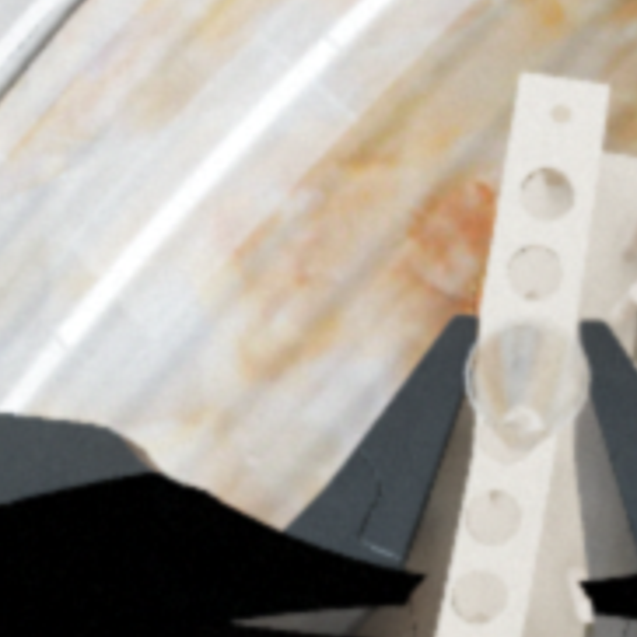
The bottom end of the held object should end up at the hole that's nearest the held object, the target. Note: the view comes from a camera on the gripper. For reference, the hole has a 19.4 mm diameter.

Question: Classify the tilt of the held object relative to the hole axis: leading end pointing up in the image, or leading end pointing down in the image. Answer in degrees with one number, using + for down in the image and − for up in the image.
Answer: +3

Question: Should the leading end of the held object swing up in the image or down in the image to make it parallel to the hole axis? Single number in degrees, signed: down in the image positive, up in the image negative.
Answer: -3

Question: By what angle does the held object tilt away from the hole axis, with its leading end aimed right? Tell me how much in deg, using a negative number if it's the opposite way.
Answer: -1

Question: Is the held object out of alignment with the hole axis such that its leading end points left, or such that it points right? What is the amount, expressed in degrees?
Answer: left, 1°

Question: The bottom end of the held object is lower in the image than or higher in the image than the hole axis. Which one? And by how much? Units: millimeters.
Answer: higher, 2.8 mm
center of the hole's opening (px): (508, 436)
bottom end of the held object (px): (521, 428)
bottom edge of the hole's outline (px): (508, 465)
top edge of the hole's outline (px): (508, 408)
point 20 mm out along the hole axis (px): (507, 438)
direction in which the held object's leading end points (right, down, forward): [0.05, 0.22, 0.97]

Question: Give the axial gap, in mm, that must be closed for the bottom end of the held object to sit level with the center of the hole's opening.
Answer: Unclear when looking along the axis: roughly 0 to 13 mm. A look from the side would settle it.
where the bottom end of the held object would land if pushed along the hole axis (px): (521, 428)
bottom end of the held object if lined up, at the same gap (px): (508, 436)
